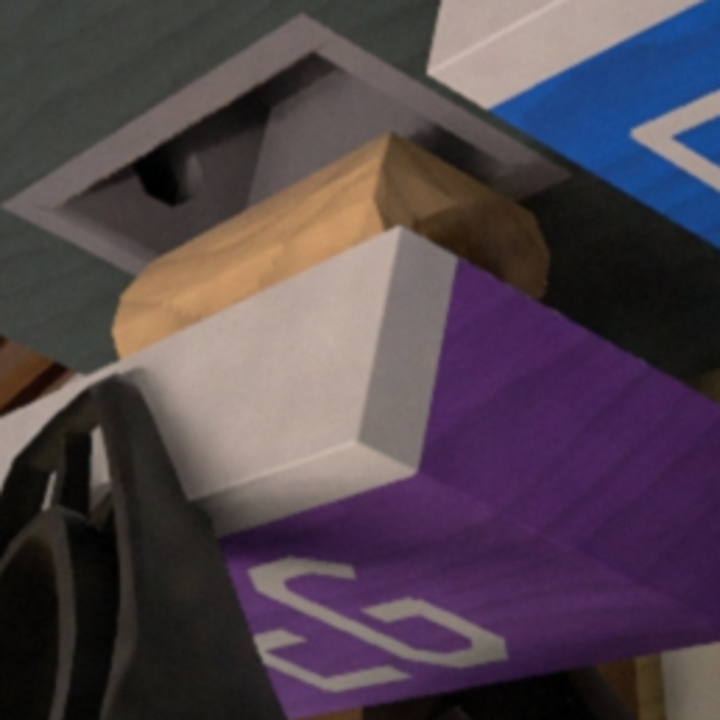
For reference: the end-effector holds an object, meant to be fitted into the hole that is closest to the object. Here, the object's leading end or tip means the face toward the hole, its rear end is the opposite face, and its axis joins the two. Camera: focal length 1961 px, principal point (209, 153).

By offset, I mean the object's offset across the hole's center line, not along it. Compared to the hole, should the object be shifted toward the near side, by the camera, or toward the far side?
Toward the near side, 1.7 mm.

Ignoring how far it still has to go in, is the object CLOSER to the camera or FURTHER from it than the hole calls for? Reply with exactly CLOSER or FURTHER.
FURTHER

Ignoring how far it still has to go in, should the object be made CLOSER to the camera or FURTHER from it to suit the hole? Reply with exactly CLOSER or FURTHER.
CLOSER

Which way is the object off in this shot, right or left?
It's off to the right.

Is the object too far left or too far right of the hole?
right
